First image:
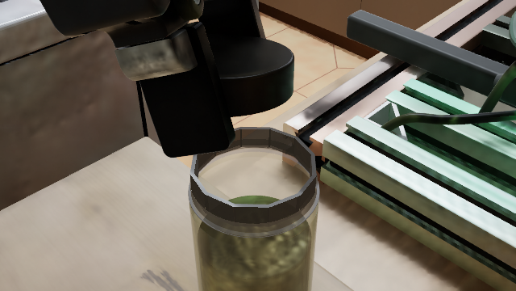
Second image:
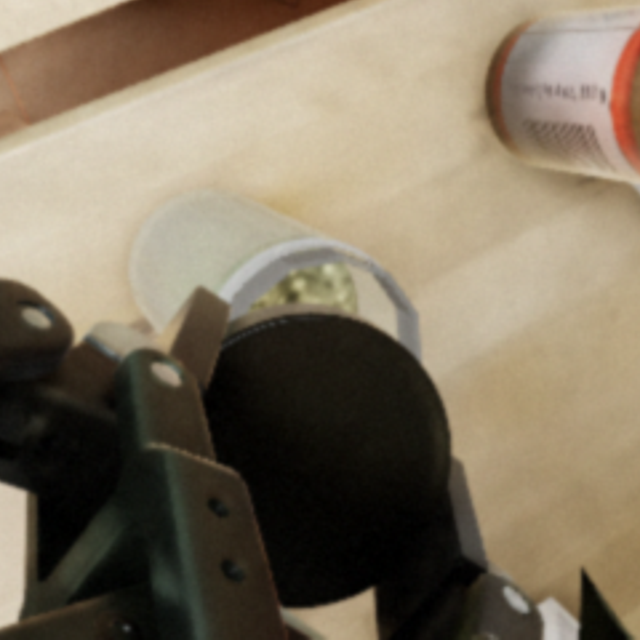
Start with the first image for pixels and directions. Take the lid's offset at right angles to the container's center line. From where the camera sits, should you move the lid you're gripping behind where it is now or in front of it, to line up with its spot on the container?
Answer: In front
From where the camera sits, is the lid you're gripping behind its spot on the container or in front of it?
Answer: Behind
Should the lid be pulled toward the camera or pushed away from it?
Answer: pulled
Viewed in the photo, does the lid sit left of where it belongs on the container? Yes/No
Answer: Yes
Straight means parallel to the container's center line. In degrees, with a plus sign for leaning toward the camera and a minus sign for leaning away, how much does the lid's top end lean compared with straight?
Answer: -12.4°
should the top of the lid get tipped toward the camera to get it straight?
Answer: yes
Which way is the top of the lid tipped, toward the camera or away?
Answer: away
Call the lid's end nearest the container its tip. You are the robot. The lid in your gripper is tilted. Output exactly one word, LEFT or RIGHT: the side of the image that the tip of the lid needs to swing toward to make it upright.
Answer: RIGHT
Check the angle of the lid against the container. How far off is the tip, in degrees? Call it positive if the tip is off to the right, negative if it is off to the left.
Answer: -1.6°
